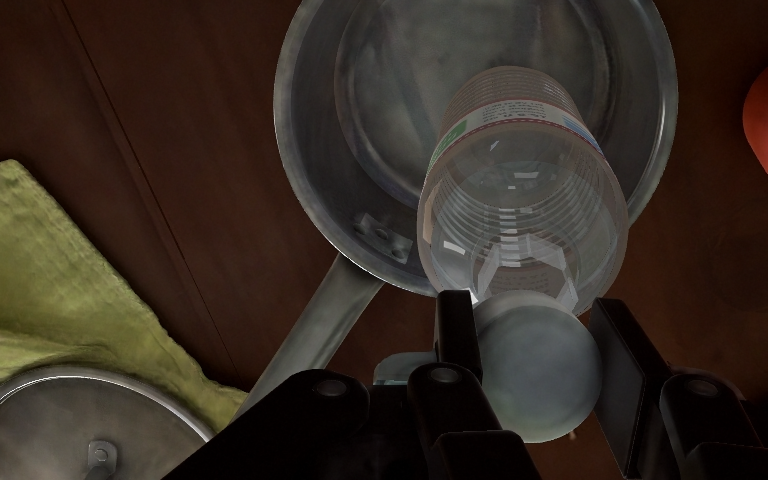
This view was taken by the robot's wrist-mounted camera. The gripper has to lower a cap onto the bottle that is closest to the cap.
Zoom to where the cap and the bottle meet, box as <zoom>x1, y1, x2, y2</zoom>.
<zoom>410, 170, 660, 420</zoom>
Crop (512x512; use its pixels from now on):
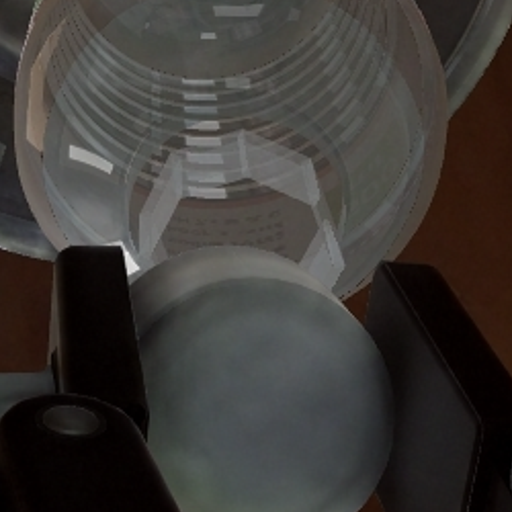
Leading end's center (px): [224, 377]
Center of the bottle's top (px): [240, 260]
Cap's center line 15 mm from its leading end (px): [249, 418]
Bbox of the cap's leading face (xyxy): [88, 244, 360, 508]
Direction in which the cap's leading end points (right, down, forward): [0.01, -0.12, 0.99]
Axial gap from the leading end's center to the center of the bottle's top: 21.2 mm
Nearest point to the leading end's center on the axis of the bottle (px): [249, 342]
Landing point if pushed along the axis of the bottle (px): [218, 293]
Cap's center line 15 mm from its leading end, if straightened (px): [230, 450]
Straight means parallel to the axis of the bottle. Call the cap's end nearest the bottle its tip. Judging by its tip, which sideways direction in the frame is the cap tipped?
Left
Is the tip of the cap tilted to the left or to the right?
The tip is tilted to the left.
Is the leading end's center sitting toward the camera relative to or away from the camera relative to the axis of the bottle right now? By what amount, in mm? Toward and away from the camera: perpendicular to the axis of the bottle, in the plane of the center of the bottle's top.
Away, 4.1 mm
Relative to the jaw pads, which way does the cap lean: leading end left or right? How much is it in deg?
0 degrees
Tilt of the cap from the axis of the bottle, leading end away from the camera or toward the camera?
Away
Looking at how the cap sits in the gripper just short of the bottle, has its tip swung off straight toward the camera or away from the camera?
Its tip has swung 13° away from the camera.
